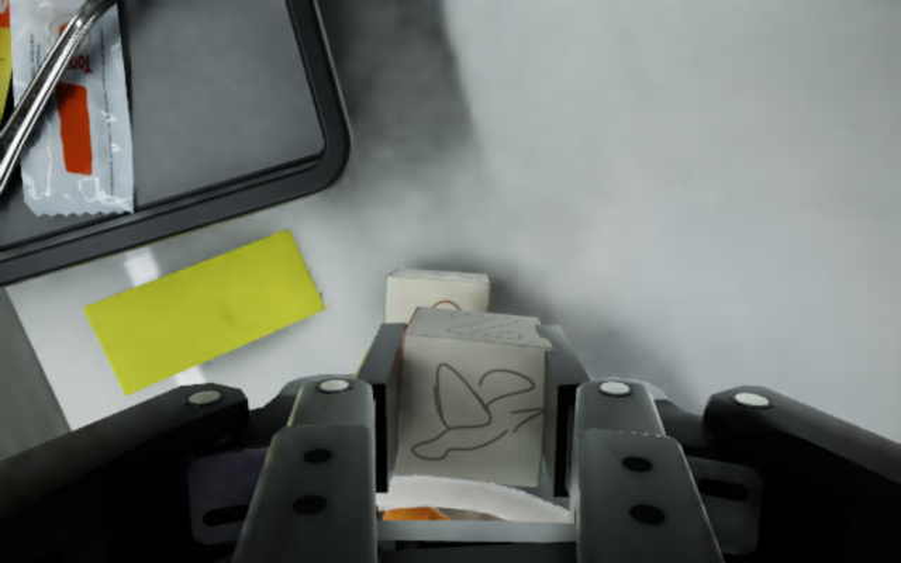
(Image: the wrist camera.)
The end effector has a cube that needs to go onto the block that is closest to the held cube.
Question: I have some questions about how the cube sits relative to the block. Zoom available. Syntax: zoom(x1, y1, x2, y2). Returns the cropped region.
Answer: zoom(320, 200, 620, 500)
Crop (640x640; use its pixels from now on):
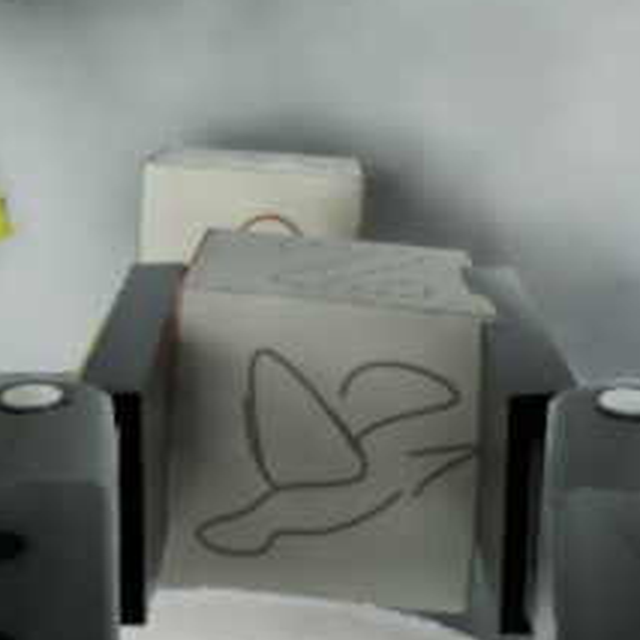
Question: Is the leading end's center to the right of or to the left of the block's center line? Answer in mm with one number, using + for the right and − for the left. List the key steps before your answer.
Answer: Leading end at (327,361), block at (246,278)
Gap along the axis ≈ 22.9 mm
Pushed straight on, it lands at (327,320)
Its miss has a component of 80.5 px to the right
Scale that way ≈ 7.4 px/mm
Offset = 80.5 / 7.4 = 10.9 mm
Answer: +10.9
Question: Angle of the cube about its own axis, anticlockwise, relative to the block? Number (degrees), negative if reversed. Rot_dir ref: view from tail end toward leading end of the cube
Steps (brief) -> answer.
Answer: Across its leading end, its midline runs from (198,349) to (457,374)
Matched to the block, that would run from (197,352) to (457,371)
So it's rolled about 1° clockwise
Answer: -1
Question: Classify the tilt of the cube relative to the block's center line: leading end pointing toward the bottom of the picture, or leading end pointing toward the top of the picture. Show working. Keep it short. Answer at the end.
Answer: Leading end at (327,361)
20 mm back along its center line: (326,418)
If it were straight, that would be at (327,409)
The difference has a component of 9.3 px toward the bottom of the picture
At about 9.63 px/mm, that's 9.3 / 9.63 = 1.0 mm
Its tail end leans asin(1.0 / 20) = 3° that way, so its leading end points toward the top of the picture
Answer: up
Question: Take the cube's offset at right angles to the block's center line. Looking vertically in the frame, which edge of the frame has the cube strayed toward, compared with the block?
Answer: The bottom edge
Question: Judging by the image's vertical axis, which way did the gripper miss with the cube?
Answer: Down
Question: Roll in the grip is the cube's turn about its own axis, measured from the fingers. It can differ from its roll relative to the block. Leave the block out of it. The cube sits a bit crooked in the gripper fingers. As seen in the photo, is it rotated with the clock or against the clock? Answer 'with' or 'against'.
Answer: with
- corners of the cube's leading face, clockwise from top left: (208,225), (471,251), (443,494), (188,468)
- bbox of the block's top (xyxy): [127, 160, 369, 394]
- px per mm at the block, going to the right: 7.4
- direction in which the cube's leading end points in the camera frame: [0.04, -0.14, 0.99]
